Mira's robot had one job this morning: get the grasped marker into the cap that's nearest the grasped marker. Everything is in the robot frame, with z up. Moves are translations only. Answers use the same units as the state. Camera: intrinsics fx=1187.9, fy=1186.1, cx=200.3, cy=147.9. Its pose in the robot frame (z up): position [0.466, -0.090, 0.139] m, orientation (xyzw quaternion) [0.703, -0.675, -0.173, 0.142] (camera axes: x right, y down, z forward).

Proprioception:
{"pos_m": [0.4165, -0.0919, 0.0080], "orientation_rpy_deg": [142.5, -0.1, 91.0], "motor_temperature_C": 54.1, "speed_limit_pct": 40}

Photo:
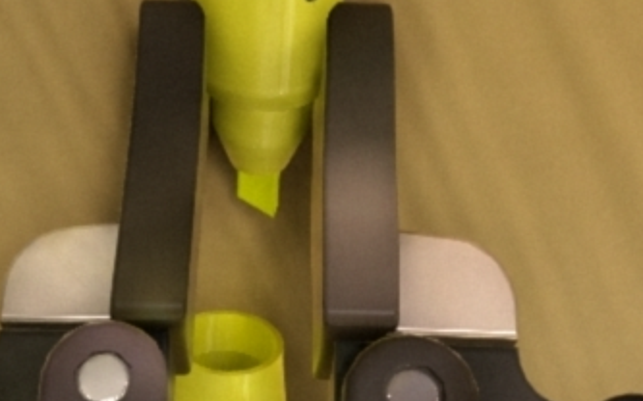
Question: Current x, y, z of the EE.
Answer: [0.4165, -0.0919, 0.0080]

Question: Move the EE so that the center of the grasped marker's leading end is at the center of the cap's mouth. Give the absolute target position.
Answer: [0.3983, -0.0880, 0.0111]
